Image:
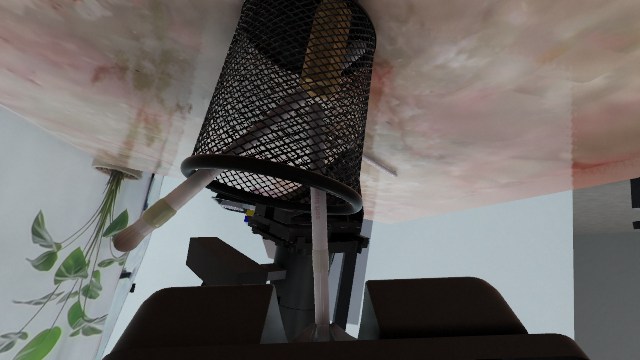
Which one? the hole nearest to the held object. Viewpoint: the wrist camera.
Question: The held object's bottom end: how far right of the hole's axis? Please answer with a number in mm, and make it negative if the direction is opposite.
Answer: 0
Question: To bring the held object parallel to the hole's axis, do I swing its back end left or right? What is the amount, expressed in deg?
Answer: Left, 14 degrees
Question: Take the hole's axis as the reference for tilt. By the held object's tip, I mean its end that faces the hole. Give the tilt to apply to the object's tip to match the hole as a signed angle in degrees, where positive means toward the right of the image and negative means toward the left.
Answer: +14°
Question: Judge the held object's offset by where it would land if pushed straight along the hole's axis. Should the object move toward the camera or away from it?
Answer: toward
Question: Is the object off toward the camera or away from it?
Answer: away
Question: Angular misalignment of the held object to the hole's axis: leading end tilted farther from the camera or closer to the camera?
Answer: Closer
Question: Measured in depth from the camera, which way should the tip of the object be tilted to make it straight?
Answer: Away from the camera
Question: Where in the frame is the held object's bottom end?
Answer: (315, 104)
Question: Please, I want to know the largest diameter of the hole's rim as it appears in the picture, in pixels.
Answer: 18 px
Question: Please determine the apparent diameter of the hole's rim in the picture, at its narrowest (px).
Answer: 9 px
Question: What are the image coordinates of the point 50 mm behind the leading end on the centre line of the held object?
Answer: (319, 210)
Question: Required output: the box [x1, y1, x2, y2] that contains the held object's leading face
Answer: [309, 102, 321, 105]
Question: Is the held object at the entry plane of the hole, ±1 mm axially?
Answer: No
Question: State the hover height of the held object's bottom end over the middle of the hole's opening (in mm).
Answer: 7 mm
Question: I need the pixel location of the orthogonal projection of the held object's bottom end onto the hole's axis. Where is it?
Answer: (315, 102)
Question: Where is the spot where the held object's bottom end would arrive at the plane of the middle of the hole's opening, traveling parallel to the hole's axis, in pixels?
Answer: (318, 91)
